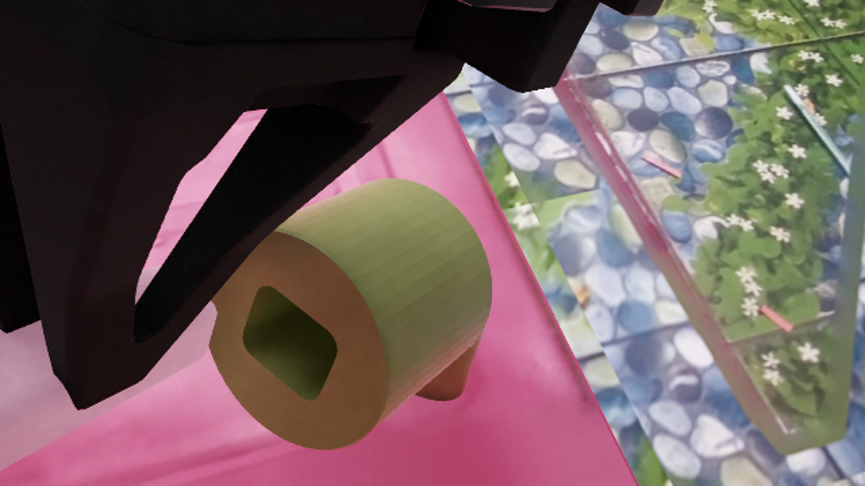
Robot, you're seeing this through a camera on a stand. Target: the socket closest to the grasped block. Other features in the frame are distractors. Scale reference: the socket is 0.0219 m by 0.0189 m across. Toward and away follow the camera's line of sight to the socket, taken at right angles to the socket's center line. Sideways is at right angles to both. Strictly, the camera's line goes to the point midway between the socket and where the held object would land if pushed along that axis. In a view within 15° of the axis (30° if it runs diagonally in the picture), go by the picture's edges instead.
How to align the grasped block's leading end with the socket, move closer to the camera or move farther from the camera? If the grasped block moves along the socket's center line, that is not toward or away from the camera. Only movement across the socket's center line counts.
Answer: Closer
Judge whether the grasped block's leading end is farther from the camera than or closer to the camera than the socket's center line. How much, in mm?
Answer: Farther, 3.9 mm
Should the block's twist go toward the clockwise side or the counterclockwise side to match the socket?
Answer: clockwise
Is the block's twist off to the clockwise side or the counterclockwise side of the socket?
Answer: counterclockwise
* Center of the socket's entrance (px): [288, 343]
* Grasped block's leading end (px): [186, 308]
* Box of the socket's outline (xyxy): [242, 285, 337, 400]
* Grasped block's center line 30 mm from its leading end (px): [47, 374]
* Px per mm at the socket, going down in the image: 4.9
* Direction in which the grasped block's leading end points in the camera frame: [0.48, -0.28, 0.83]
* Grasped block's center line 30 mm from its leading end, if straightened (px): [44, 375]
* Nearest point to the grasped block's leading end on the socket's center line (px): [236, 374]
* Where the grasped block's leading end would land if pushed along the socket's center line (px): [240, 283]
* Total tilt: 2°
